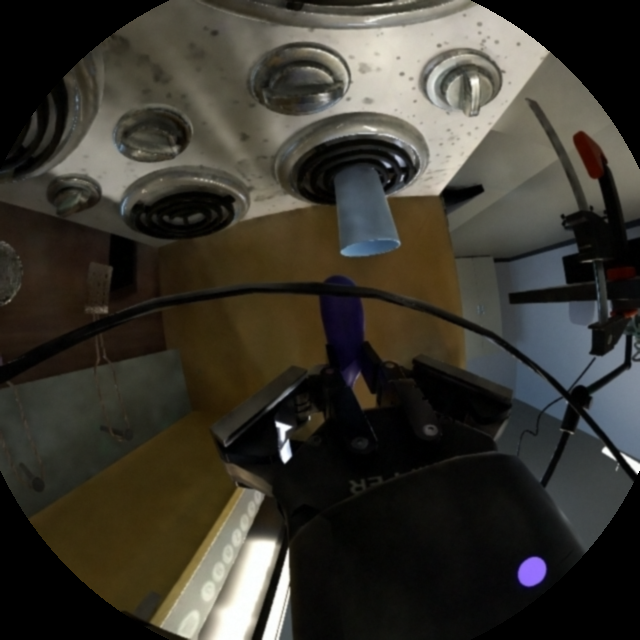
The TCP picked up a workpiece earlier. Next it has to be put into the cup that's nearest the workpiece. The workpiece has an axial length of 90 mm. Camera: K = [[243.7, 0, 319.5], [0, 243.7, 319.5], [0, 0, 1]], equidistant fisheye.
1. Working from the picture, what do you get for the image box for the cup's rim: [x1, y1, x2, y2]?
[341, 240, 399, 255]
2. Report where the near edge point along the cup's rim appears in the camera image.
(371, 240)
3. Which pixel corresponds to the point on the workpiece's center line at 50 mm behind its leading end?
(345, 340)
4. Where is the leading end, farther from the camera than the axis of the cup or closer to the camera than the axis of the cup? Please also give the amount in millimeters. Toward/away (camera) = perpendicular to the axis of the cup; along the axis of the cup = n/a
Unclear from this view: somewhere between 15.0 mm closer and 1.0 mm closer. A closer look or another angle would help.
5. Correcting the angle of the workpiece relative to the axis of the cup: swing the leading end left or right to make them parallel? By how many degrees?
right, 2°
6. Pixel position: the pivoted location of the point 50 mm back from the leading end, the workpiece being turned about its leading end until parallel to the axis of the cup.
(344, 341)
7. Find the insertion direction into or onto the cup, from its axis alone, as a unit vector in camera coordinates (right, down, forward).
[-0.13, -0.99, -0.02]
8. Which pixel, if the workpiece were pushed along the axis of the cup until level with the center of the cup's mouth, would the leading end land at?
(332, 252)
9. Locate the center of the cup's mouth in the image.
(370, 248)
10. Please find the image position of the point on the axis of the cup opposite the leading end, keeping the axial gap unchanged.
(374, 271)
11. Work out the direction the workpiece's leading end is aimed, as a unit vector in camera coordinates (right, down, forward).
[-0.13, -0.97, 0.22]
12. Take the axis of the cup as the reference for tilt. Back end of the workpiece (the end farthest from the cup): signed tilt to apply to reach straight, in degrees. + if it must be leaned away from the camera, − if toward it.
14°
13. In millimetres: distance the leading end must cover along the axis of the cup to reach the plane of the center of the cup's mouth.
19.0 mm
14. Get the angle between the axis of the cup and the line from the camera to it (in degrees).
76°
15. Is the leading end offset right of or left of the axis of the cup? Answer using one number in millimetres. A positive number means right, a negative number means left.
-30.4
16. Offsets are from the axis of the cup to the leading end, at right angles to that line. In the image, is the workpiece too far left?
Yes
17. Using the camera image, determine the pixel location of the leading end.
(335, 276)
